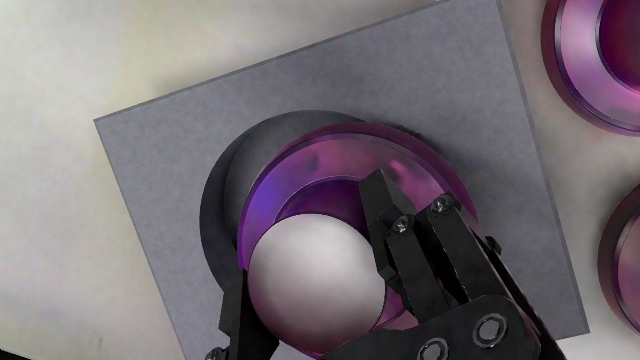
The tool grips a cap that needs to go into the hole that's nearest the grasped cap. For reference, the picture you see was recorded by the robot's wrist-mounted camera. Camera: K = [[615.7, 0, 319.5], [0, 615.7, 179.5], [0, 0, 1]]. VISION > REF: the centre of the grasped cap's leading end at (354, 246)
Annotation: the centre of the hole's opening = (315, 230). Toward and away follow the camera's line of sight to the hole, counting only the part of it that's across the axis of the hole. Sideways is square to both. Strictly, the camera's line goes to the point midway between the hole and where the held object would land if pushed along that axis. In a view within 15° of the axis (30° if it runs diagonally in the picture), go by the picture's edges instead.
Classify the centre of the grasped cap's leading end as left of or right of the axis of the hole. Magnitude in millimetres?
Right, 14 mm
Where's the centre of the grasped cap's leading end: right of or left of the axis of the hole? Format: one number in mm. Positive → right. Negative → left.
14
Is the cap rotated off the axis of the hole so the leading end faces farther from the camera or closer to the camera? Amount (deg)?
Farther, 3°
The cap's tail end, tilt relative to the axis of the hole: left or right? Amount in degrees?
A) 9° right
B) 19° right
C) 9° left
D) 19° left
C
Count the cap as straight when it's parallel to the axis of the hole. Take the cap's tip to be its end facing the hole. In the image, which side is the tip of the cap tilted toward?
Right
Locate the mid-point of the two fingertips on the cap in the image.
(318, 248)
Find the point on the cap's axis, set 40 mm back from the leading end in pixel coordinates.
(321, 277)
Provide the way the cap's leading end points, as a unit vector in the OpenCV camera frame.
[0.27, -0.10, 0.96]
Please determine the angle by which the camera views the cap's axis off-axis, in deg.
17°
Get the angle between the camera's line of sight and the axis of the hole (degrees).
19°
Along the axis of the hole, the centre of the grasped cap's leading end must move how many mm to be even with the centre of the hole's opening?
6 mm
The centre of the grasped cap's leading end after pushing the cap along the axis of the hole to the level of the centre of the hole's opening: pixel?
(356, 240)
